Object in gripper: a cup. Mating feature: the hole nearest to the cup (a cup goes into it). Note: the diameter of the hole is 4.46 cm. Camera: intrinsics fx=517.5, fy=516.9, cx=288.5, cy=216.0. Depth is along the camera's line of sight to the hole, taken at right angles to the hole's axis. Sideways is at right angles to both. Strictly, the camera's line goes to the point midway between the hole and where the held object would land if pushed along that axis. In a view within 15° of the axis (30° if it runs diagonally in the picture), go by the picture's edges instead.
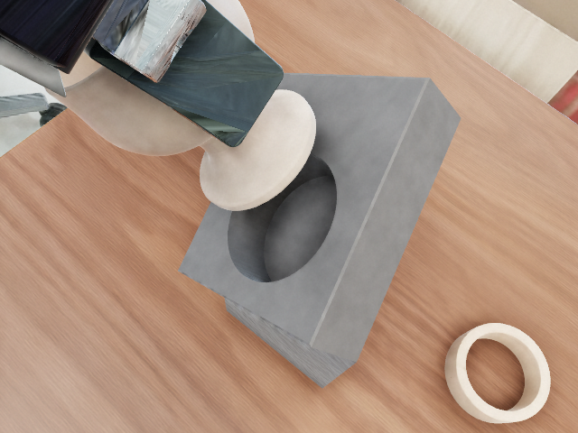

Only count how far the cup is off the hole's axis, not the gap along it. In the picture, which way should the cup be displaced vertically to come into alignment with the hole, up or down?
Down
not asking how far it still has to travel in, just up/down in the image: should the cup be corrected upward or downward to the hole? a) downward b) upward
a
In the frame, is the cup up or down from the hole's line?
It's up from the line in the frame.
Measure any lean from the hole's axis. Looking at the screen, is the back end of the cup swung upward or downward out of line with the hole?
upward
